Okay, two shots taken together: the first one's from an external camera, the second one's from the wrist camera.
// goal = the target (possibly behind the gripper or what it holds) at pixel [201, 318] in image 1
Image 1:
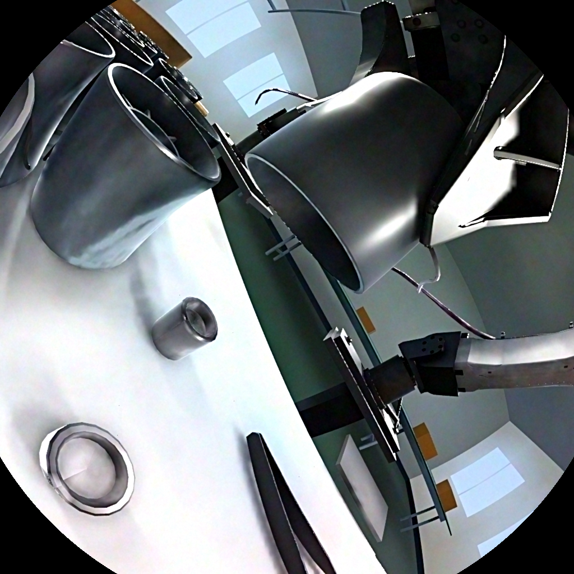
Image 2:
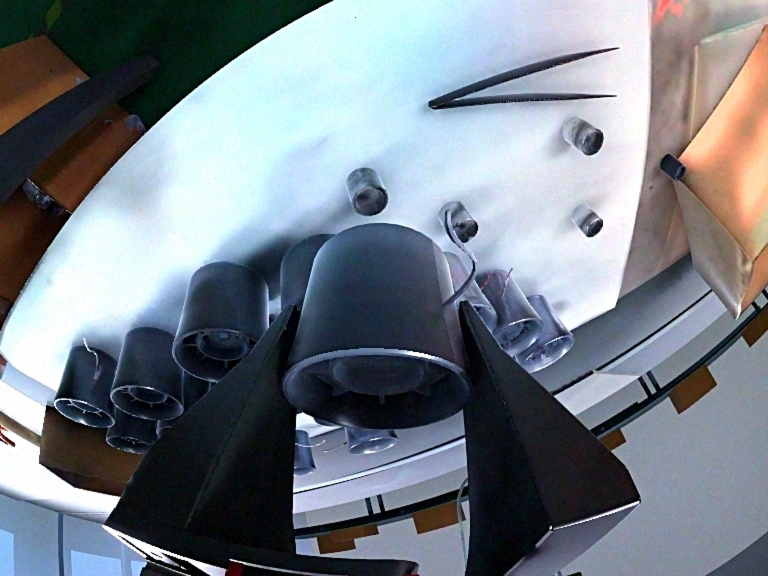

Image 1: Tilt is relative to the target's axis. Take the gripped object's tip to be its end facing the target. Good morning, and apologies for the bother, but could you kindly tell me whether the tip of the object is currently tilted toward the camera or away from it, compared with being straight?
Toward
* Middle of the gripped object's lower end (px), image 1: (301, 226)
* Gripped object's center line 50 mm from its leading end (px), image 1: (406, 146)
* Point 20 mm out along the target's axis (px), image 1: (245, 289)
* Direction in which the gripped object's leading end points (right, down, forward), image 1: [-0.76, 0.64, 0.05]
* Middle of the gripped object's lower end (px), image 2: (380, 277)
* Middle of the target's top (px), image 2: (370, 202)
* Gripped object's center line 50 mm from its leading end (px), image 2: (377, 400)
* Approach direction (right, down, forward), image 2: [-0.23, -0.72, 0.65]
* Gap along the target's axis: 45 mm
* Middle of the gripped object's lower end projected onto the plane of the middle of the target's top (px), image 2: (360, 212)
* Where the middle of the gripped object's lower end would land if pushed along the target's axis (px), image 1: (192, 299)
